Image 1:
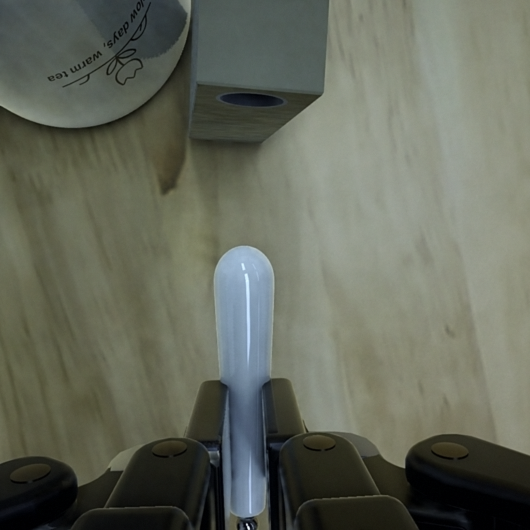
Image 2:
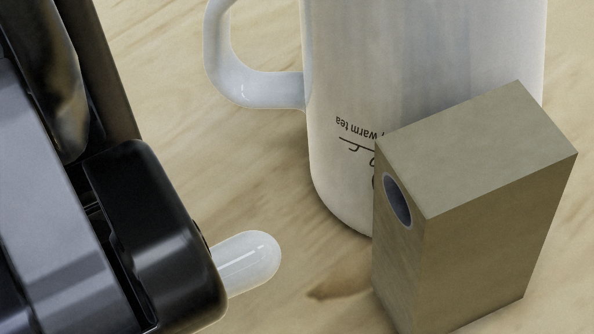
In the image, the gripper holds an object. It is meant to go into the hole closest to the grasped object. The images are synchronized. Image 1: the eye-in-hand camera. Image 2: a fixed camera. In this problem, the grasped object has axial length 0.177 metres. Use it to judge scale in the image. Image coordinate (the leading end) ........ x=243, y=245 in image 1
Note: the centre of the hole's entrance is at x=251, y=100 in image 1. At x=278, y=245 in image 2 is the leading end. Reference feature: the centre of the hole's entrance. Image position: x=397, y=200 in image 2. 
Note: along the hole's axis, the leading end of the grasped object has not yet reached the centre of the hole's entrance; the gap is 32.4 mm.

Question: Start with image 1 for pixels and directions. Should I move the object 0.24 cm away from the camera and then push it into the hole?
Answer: Not yet. Tilt the object's tail end 3° left and 3° away from the camera, pivoting on its leading end. Then make that move, and slide it straight in.
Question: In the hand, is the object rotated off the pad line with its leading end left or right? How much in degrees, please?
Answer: 1° right
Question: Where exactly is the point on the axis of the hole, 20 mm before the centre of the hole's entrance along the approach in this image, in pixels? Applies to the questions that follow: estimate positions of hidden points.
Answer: x=247, y=190
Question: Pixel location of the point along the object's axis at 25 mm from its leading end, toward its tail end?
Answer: x=245, y=356
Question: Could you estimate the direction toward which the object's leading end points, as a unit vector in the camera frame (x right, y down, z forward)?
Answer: [-0.01, -1.00, -0.05]
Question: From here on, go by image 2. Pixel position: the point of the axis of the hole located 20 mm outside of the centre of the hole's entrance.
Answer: x=325, y=232
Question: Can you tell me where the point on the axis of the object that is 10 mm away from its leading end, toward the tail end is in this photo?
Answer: x=241, y=262
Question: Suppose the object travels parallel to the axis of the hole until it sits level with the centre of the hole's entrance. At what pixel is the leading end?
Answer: x=396, y=194
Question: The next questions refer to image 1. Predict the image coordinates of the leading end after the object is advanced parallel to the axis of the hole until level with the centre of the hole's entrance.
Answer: x=250, y=97
